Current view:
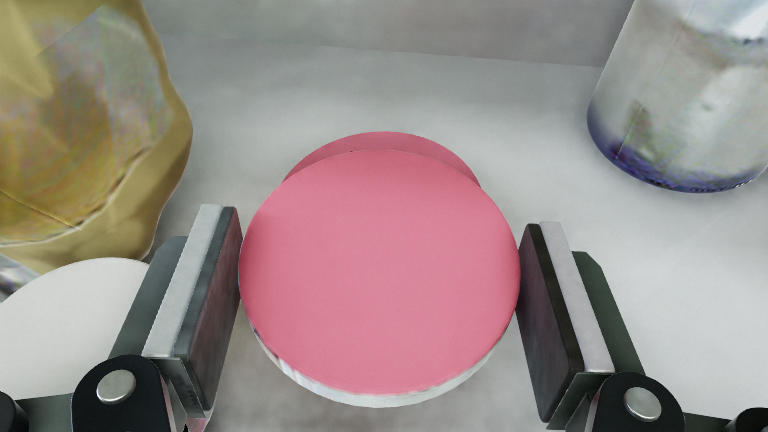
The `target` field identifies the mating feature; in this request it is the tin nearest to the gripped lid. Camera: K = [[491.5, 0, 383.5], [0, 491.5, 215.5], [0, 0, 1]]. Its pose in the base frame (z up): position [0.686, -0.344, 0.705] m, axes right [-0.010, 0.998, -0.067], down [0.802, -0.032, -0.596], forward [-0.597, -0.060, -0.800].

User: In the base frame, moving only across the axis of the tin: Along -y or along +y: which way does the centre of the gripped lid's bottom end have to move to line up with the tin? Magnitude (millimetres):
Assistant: 2.4 mm -y
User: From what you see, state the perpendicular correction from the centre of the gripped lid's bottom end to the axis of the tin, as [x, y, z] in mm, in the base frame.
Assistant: [-29.9, -2.4, 0.0]
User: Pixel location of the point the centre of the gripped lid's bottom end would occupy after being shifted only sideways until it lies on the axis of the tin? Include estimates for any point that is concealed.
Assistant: [372, 176]
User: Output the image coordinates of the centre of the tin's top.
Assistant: [376, 206]
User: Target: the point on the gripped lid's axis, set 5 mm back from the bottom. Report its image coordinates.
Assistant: [380, 257]
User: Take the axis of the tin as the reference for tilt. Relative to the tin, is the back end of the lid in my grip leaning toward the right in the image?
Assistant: Yes
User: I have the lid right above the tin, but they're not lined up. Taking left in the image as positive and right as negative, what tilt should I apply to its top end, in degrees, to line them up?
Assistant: 5°
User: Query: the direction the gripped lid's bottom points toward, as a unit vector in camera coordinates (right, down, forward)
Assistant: [-0.02, 0.58, 0.81]
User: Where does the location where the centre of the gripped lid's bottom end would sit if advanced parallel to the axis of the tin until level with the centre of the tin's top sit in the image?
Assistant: [383, 294]
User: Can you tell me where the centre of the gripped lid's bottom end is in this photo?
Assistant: [379, 268]
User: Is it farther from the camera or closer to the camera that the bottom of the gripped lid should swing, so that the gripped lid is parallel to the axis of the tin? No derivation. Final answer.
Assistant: closer
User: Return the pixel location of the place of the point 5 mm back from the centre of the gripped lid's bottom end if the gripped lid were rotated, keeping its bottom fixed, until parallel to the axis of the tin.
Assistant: [378, 257]
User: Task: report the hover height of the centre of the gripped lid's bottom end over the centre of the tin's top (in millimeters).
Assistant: 13.9
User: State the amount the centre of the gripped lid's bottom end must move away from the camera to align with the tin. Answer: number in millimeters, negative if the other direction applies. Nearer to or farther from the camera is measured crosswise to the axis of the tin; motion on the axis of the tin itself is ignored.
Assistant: 30.0
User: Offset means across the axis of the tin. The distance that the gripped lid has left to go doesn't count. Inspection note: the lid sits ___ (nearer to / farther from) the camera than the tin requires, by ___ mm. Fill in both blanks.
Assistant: Nearer to, 30.0 mm
